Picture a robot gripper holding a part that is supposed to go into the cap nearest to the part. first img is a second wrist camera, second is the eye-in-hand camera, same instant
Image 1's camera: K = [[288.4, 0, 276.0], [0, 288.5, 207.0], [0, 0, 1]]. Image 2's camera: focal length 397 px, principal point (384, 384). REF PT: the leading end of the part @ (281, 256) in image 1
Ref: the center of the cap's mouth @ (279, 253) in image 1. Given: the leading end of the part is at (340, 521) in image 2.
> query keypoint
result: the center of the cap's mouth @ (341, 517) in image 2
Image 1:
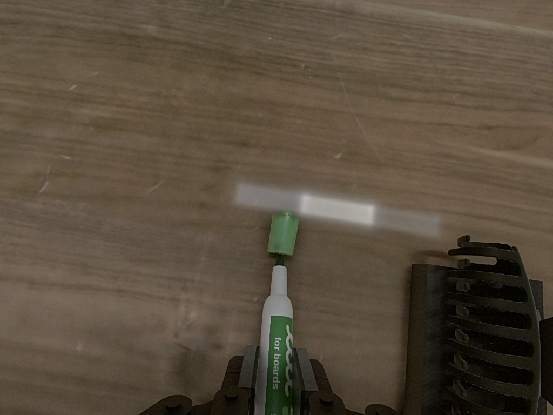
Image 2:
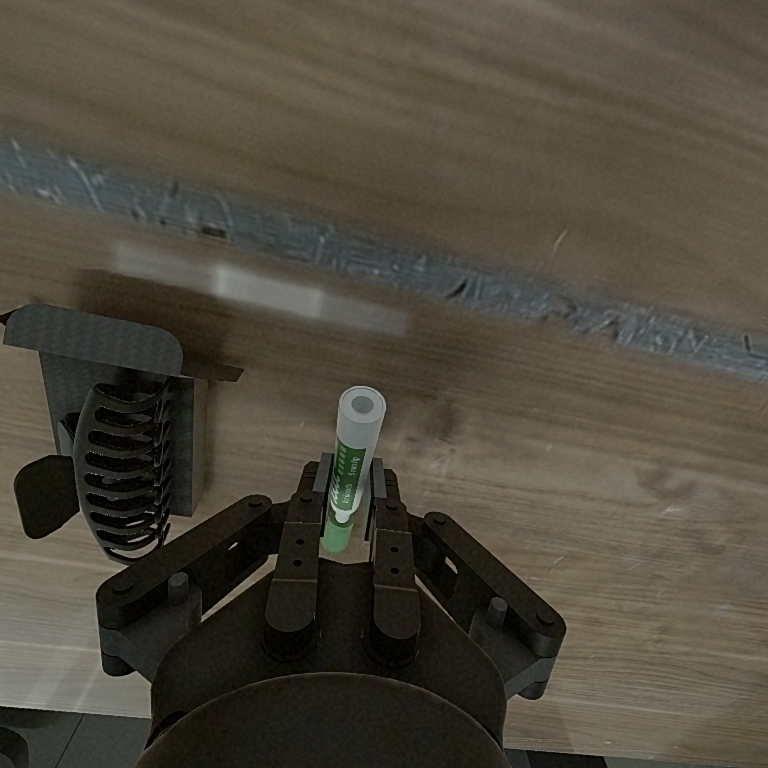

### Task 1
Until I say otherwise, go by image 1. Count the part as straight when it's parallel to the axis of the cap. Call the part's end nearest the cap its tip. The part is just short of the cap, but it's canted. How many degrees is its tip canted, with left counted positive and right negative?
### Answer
+6.4°
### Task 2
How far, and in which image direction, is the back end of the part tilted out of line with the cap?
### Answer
6.4° to the right
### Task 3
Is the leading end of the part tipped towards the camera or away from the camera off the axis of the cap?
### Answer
away
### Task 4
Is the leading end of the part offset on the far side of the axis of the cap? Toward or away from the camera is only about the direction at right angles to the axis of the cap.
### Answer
no
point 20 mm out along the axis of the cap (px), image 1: (274, 286)
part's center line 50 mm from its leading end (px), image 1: (277, 349)
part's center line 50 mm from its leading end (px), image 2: (346, 484)
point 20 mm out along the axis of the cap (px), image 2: (348, 494)
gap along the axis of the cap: 2.3 mm
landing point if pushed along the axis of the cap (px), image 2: (339, 524)
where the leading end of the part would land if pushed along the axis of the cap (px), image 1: (282, 253)
